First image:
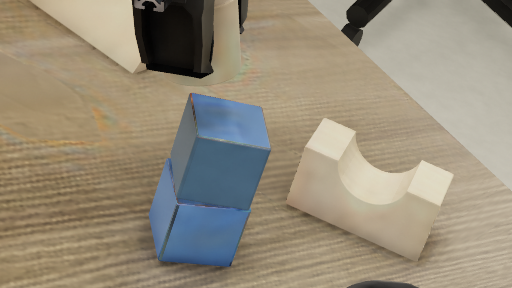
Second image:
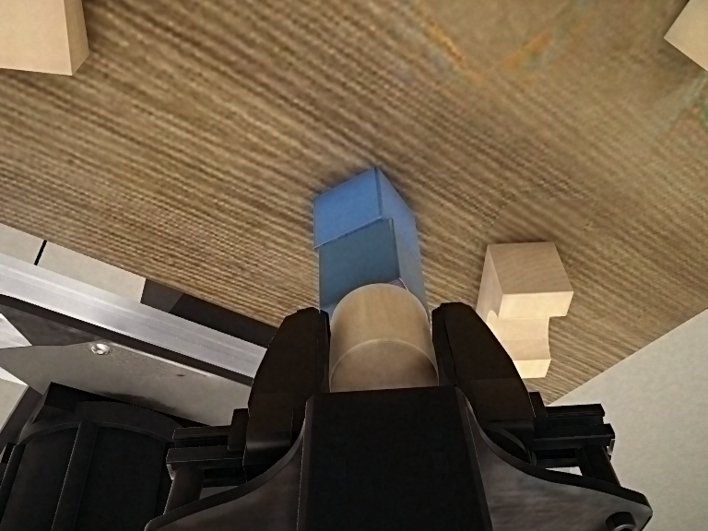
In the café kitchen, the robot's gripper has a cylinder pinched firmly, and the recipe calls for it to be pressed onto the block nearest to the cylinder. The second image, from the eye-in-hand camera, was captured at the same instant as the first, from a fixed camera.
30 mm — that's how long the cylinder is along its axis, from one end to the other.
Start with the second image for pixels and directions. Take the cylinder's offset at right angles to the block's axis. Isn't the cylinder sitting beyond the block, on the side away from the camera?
No
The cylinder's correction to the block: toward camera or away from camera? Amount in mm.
Away from camera, 16.2 mm.
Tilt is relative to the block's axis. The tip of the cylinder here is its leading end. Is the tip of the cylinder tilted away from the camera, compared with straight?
Yes
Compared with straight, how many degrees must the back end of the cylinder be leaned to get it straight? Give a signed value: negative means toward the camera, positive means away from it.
+20°
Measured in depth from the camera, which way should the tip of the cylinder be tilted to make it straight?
Toward the camera
